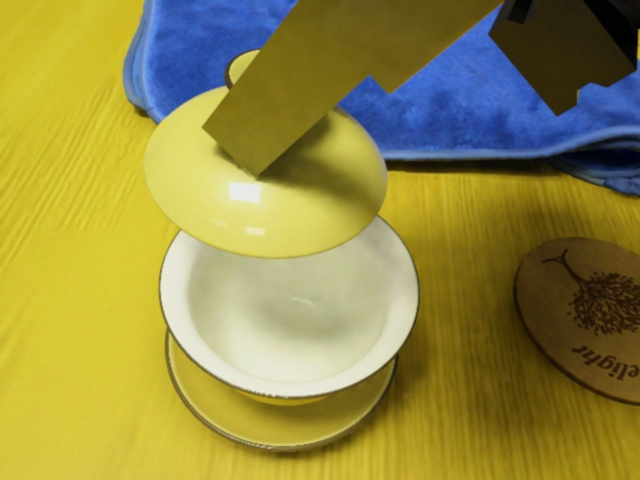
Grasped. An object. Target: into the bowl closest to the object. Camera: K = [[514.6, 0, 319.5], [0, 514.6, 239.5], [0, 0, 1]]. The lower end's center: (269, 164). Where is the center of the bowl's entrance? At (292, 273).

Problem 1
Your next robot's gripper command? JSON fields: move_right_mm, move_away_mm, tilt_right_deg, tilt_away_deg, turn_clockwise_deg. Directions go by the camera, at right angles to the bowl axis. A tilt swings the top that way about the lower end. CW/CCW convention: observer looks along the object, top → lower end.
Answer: {"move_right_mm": 9.7, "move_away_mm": -15.5, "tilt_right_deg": -3, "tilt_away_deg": 1, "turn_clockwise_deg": 0}
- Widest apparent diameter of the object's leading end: 244 px
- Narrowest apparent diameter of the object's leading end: 167 px
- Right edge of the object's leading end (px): (386, 176)
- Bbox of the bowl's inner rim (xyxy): [167, 187, 412, 391]
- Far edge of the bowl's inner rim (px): (295, 187)
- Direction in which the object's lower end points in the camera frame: [-0.15, 0.63, 0.77]
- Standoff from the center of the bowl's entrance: 0.0367 m
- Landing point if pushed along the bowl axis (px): (267, 238)
